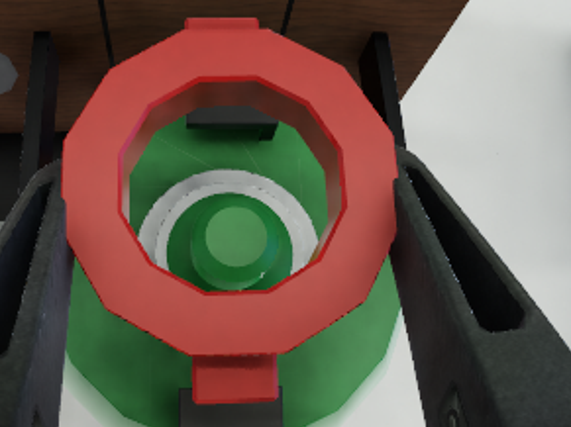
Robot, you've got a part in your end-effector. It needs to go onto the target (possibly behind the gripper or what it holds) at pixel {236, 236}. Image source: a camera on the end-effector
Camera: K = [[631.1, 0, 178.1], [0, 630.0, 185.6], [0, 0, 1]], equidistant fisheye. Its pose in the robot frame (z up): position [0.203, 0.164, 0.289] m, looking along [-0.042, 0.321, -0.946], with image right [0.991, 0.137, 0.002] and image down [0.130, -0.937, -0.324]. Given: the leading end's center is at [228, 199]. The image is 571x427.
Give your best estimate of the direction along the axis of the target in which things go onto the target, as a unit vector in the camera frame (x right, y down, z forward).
[0.00, 0.32, 0.95]
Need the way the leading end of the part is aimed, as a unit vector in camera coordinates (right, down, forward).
[0.02, 0.27, 0.96]
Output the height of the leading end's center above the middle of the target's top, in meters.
0.0171 m
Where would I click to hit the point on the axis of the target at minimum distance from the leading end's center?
[244, 214]
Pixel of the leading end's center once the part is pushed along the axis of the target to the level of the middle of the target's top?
[222, 222]
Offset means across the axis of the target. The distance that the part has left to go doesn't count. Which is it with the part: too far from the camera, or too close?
Too far from the camera, 2.1 mm.
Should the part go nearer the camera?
Yes
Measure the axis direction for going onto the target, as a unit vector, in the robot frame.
[0.00, 0.00, -1.00]
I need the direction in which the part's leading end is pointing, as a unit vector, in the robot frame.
[0.02, 0.06, -1.00]
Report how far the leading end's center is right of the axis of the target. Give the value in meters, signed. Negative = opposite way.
-0.0040
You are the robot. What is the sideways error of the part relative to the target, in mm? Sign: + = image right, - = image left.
-4.0 mm
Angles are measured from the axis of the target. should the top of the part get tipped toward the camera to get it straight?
no
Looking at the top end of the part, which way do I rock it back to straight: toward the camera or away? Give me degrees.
Away from the camera, 3°
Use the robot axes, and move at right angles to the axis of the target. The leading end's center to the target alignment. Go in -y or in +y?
-y
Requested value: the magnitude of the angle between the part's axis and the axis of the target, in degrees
3°
